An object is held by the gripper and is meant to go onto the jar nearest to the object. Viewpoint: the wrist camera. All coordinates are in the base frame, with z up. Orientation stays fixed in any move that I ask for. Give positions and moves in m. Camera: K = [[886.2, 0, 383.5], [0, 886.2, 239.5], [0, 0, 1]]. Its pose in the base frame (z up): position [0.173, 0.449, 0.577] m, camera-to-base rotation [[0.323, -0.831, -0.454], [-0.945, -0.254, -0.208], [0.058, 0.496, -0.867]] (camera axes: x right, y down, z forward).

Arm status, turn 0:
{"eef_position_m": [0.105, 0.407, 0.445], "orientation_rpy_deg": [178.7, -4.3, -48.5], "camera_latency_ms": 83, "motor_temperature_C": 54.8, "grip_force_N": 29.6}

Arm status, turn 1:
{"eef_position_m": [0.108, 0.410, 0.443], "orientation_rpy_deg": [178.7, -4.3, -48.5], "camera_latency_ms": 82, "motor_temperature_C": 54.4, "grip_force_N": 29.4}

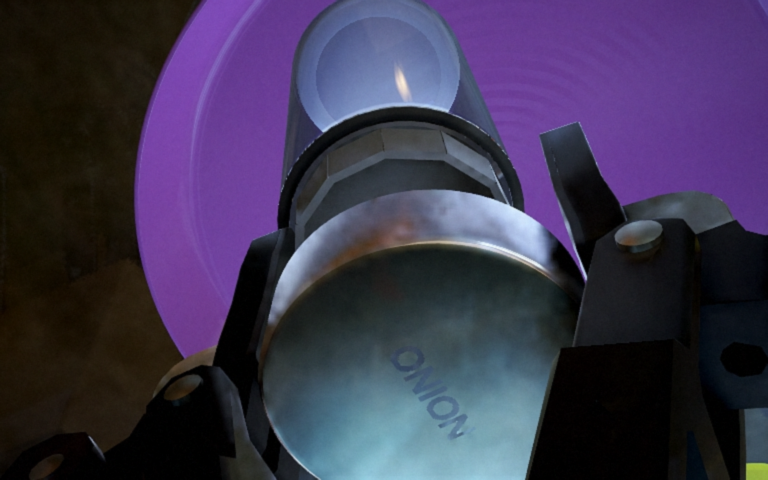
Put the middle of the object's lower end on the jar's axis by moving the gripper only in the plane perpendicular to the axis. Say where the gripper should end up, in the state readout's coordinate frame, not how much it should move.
[0.104, 0.410, 0.443]

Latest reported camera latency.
82 ms

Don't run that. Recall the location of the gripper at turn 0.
[0.105, 0.407, 0.445]
